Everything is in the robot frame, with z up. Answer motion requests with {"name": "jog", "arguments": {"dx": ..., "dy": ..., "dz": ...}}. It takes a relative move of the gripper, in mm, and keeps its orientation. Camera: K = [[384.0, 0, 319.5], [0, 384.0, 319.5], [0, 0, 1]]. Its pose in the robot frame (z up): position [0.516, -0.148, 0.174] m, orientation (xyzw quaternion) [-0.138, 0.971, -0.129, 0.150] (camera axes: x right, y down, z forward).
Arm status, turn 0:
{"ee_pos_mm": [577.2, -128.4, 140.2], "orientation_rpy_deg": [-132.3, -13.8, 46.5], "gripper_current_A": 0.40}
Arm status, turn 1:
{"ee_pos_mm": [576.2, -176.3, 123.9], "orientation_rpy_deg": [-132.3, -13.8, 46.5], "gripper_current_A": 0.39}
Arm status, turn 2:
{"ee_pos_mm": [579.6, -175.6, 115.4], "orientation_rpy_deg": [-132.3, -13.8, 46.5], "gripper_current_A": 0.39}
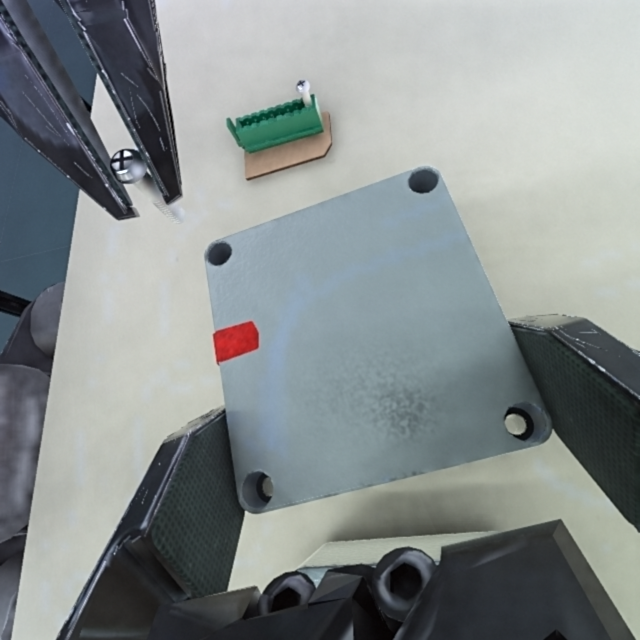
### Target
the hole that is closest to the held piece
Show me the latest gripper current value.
0.39 A
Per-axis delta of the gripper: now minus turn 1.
[3.4, 0.7, -8.5]
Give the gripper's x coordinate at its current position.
579.6
